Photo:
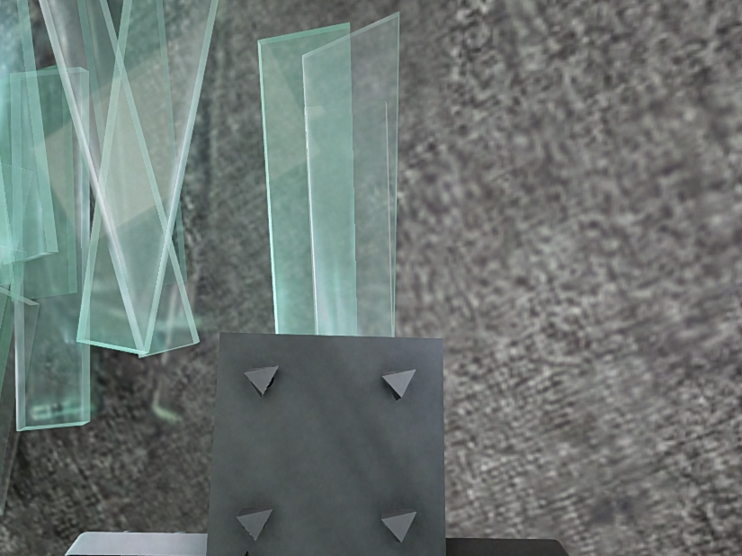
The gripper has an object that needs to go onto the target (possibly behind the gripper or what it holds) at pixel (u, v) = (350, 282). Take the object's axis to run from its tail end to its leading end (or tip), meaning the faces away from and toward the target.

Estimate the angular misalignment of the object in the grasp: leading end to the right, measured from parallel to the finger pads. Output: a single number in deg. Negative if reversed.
11
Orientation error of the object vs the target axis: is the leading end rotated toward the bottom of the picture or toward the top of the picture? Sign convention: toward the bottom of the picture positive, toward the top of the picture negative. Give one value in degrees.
2
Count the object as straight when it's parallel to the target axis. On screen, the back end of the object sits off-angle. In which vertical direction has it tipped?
Up
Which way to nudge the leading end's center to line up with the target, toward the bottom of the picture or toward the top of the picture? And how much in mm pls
5 mm down
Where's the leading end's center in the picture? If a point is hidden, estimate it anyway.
(316, 267)
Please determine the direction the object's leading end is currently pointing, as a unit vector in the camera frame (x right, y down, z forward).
[0.16, -0.13, 0.98]
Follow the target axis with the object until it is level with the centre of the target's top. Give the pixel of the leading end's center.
(323, 266)
